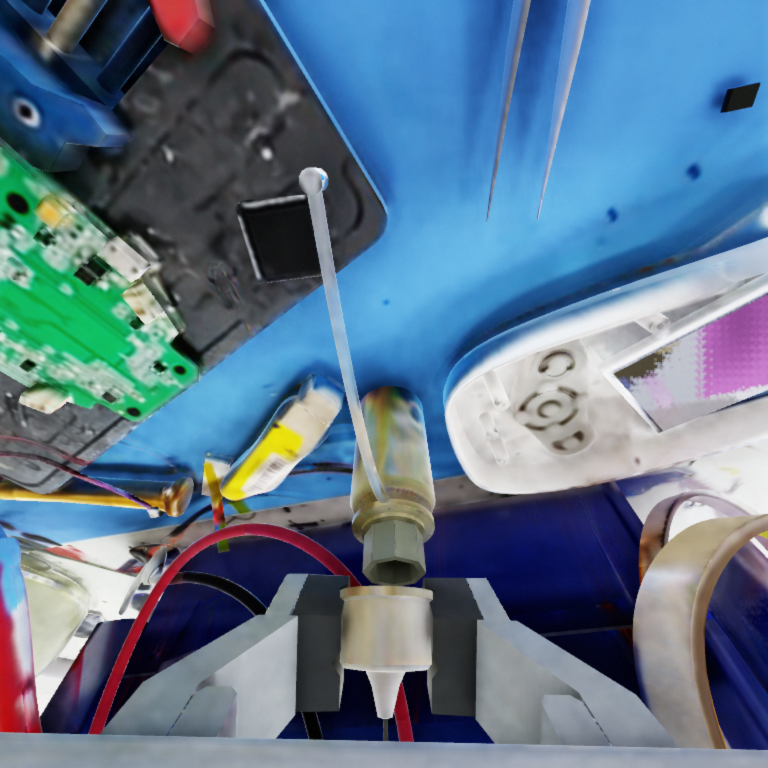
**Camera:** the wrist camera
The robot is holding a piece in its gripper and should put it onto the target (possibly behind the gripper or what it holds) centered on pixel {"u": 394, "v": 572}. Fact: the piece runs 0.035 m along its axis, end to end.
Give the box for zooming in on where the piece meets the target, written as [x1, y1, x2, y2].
[210, 458, 520, 768]
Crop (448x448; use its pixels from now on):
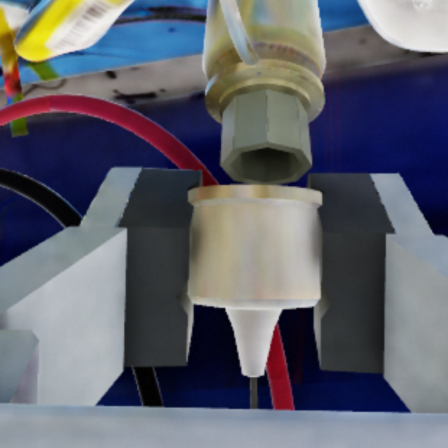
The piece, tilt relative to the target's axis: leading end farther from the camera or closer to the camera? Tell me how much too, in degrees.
16.8° closer
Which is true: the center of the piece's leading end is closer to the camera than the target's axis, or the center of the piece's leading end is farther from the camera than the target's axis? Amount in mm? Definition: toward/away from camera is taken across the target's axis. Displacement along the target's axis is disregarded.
2 mm farther
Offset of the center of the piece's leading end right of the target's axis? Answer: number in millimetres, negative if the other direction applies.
-2
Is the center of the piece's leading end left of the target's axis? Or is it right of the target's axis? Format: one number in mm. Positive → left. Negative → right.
2
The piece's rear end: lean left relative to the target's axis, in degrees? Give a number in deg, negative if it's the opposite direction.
1.2
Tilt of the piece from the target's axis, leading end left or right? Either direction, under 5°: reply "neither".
neither
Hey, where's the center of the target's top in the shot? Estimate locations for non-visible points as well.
[266, 165]
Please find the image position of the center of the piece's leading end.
[254, 193]
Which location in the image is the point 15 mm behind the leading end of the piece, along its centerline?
[253, 329]
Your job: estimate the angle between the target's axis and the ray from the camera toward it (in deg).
64.9
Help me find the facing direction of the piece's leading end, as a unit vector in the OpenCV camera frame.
[0.02, -0.79, 0.61]
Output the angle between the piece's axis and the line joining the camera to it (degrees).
84.2
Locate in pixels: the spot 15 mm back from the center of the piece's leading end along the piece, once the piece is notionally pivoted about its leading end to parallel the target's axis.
[255, 325]
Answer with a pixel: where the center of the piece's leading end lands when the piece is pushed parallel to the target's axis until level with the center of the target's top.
[254, 172]
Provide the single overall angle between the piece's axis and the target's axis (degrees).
16.8
